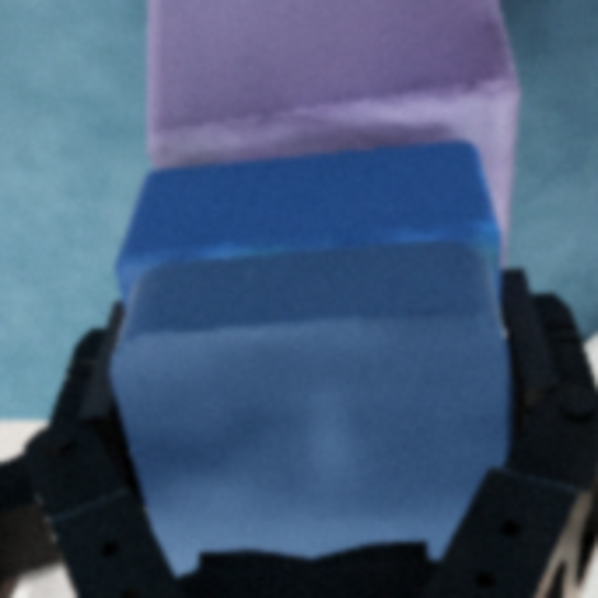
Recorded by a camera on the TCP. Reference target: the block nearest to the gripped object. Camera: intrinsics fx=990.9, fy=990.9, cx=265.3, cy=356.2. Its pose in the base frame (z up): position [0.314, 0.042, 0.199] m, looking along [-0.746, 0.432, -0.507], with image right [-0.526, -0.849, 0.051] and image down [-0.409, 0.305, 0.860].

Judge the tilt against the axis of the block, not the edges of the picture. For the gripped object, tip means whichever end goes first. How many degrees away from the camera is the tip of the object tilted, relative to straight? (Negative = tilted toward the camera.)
24°

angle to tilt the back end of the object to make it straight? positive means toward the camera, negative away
-24°

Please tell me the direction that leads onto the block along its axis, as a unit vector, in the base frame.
[0.00, 0.00, -1.00]

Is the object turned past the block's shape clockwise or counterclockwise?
clockwise

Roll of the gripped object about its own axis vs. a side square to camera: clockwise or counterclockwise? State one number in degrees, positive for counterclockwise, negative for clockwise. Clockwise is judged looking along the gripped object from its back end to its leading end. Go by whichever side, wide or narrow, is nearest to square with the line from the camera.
6

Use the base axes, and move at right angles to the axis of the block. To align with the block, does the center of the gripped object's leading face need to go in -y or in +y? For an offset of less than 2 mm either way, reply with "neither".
-y

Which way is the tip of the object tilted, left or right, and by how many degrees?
Right, 3 degrees

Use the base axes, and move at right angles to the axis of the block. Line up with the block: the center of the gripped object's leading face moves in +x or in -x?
-x

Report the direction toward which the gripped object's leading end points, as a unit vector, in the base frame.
[-0.38, 0.12, -0.92]
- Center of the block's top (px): [346, 236]
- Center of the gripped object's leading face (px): [321, 297]
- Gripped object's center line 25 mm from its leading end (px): [321, 371]
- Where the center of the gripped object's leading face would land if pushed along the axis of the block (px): [316, 237]
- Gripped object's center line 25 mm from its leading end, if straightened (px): [332, 405]
